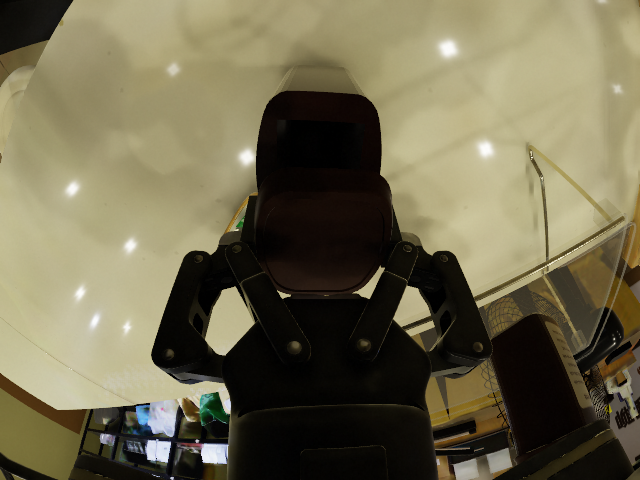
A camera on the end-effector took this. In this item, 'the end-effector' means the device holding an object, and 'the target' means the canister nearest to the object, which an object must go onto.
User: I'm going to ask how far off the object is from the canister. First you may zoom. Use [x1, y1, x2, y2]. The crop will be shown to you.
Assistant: [150, 0, 540, 390]
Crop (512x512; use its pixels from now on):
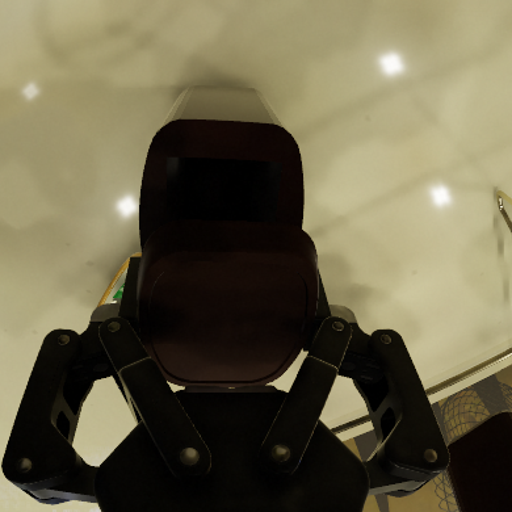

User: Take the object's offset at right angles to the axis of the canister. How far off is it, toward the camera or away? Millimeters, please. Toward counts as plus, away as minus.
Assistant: -29 mm

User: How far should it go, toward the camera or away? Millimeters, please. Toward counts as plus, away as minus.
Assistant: +29 mm

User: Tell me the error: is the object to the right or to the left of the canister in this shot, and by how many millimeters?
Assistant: To the right, 1 millimeter

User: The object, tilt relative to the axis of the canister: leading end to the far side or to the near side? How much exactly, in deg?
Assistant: near side, 13.7 degrees

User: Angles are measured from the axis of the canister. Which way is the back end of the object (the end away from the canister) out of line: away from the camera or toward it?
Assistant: Away from the camera

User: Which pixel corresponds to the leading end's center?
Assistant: (224, 311)

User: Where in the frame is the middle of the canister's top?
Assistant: (220, 234)

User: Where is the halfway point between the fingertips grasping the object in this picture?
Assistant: (222, 261)

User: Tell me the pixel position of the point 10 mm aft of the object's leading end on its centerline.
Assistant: (225, 331)

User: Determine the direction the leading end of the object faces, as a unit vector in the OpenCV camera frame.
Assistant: [-0.03, -0.81, 0.59]

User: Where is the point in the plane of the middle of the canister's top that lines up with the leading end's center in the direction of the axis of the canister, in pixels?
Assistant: (224, 292)

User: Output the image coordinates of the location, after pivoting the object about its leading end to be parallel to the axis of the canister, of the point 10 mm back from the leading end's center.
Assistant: (225, 327)
